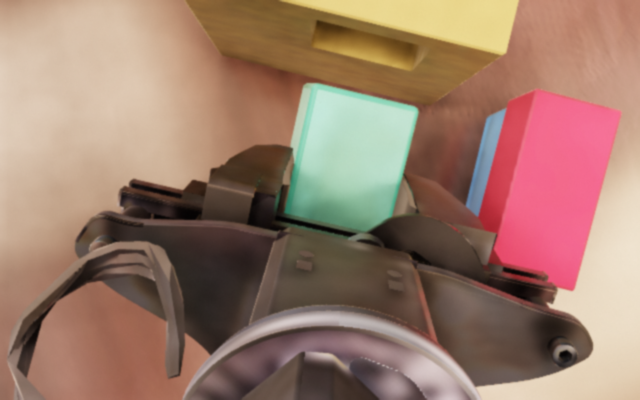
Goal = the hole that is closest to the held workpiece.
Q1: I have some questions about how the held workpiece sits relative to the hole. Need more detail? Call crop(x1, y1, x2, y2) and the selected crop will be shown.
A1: crop(170, 0, 490, 320)
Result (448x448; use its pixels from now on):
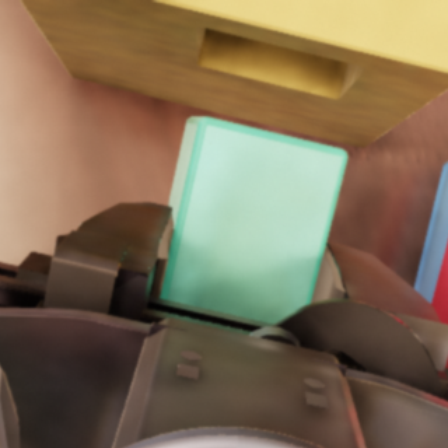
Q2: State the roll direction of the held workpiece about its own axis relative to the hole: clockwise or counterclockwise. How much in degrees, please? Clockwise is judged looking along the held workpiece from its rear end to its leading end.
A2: clockwise, 8°
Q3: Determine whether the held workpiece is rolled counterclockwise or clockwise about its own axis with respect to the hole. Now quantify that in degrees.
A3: clockwise, 8°
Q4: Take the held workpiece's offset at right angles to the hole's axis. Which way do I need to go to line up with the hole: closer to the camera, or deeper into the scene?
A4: Deeper into the scene.
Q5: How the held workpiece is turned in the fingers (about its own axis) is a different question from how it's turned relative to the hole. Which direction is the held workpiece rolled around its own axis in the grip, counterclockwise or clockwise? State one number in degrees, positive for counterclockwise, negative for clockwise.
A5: -8
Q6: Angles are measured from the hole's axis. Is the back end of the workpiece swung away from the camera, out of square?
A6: Yes
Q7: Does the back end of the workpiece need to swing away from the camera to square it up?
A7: No
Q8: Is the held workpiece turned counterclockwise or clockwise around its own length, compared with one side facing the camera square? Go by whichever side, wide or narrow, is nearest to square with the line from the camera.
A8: clockwise
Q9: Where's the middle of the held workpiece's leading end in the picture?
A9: [264, 131]
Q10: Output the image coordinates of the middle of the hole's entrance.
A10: [274, 66]
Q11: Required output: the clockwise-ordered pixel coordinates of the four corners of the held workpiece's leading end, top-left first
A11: [187, 113], [201, 114], [351, 150], [316, 144]
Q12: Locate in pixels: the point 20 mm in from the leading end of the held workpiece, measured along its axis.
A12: [241, 226]
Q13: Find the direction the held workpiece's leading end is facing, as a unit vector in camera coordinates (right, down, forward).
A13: [0.23, -0.96, -0.17]
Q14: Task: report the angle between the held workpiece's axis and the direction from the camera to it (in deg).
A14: 89°
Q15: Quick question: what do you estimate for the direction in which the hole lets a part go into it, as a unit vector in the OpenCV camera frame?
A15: [0.23, -0.97, -0.02]
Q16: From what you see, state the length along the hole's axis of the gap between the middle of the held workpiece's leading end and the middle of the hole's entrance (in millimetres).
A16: 15 mm
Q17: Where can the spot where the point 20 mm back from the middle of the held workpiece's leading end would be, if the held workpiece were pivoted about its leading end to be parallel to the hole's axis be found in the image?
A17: [241, 226]
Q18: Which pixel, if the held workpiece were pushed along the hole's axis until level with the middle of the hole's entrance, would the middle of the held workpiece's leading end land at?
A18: [280, 60]
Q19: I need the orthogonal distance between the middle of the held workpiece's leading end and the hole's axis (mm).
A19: 6 mm
